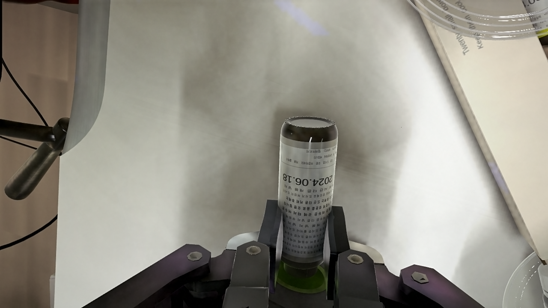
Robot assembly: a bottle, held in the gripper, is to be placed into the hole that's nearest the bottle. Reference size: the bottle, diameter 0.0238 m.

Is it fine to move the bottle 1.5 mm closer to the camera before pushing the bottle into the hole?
Not yet. That move goes the wrong way. Swing the bottle's rear end 9° right and 7° farther from the camera, pivoting on its leading end. Shift the bottle 1.5 mm farther from the camera. Then slide it straight in.
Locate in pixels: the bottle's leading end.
(300, 267)
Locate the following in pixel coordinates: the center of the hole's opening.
(298, 272)
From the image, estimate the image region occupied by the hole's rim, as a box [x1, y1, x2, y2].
[273, 258, 324, 289]
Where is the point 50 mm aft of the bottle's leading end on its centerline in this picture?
(306, 170)
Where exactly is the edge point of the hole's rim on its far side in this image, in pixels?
(302, 259)
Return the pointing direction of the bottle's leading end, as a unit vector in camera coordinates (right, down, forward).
[-0.03, 0.95, 0.32]
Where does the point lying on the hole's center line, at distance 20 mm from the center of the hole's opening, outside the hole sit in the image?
(308, 235)
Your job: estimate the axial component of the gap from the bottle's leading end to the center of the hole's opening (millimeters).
4.0 mm
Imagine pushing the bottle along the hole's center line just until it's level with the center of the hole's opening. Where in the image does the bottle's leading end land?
(298, 274)
